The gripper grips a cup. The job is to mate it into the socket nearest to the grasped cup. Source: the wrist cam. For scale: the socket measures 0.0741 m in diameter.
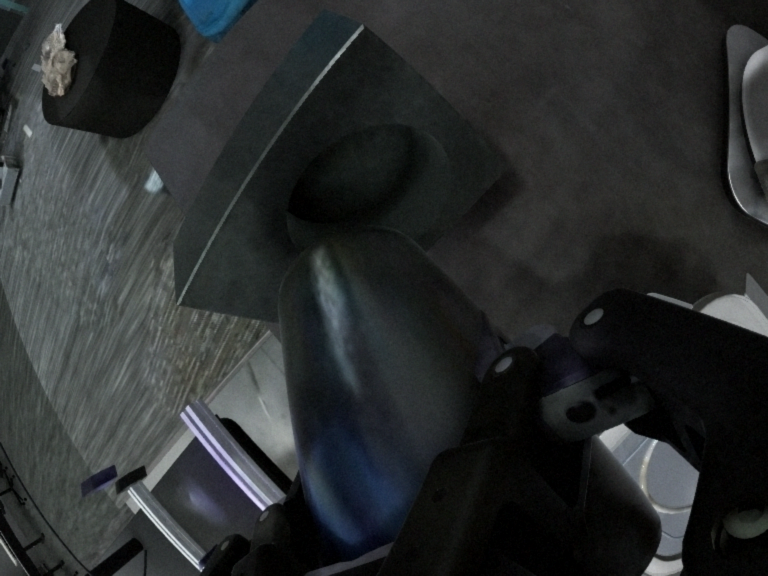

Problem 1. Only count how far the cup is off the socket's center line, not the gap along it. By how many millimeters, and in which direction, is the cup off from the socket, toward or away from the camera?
10.1 mm away from the camera
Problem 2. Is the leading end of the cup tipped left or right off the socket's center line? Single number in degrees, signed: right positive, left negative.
1
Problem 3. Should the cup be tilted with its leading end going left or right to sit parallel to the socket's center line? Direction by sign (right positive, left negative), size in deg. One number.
-1
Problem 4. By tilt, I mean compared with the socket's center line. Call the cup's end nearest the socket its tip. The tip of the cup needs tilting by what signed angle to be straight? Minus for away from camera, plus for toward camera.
+3°
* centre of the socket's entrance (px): (374, 205)
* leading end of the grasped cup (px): (351, 284)
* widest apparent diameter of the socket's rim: 178 px
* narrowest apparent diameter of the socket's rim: 128 px
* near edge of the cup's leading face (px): (317, 238)
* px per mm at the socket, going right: 2.4
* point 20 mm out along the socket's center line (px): (395, 235)
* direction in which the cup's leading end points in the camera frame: [-0.39, -0.70, 0.61]
